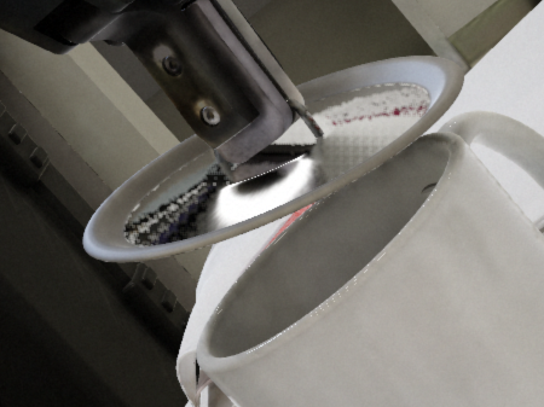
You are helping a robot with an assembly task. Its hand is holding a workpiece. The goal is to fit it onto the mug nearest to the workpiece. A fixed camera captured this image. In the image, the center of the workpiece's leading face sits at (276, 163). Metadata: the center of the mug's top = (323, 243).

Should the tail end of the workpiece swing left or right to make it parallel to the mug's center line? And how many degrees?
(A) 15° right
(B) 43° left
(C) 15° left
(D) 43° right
C

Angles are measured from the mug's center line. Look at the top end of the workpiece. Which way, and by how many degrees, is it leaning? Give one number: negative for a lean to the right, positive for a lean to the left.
-15°

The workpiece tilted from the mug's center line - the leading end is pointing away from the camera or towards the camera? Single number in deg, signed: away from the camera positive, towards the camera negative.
5

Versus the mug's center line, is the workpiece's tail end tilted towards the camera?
yes

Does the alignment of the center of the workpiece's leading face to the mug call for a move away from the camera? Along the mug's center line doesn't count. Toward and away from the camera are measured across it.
no

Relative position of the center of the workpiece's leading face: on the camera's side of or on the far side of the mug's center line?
far side

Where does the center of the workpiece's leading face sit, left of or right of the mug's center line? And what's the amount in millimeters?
right, 4.2 mm

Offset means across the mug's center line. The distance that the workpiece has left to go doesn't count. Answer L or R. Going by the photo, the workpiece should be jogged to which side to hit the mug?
L
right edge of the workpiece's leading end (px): (432, 85)
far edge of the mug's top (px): (298, 213)
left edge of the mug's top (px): (192, 359)
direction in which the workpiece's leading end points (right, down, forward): [0.40, 0.86, 0.33]
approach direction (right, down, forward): [0.64, 0.73, 0.26]
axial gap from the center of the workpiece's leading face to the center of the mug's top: 19.5 mm
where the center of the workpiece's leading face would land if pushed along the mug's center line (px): (328, 222)
